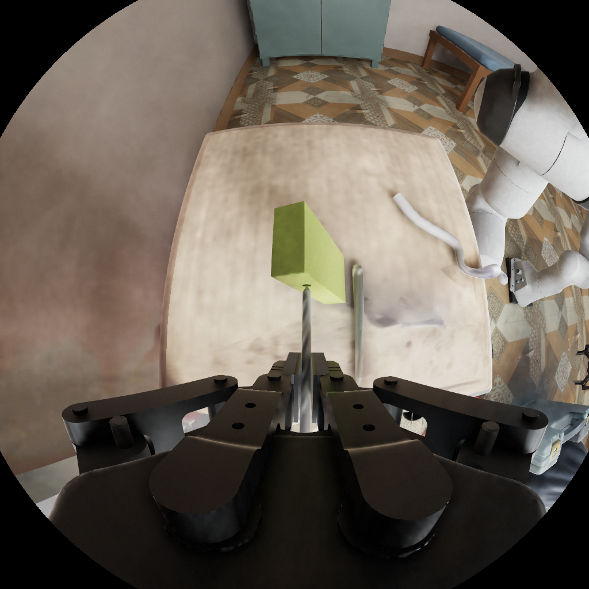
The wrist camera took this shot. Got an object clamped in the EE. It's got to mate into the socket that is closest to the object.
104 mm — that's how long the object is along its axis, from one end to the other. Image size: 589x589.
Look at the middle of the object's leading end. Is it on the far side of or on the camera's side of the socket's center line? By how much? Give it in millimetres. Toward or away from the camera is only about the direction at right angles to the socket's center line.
Unclear from this view: probably between 8.0 mm to the camera's side and 3.0 mm to the far side. A closer look or another angle would help.

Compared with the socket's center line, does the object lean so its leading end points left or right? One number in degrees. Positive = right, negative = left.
-0.1

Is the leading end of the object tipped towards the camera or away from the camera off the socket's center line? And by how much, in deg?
away, 14.6°

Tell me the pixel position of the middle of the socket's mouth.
(306, 285)

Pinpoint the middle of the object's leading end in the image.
(306, 287)

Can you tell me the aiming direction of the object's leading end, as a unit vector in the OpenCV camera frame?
[0.03, -0.90, 0.44]

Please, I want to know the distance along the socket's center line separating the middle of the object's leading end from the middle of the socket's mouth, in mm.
1.3 mm

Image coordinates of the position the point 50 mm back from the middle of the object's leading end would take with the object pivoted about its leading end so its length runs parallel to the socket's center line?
(305, 368)

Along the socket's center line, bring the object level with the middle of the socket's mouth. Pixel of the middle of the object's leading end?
(306, 285)
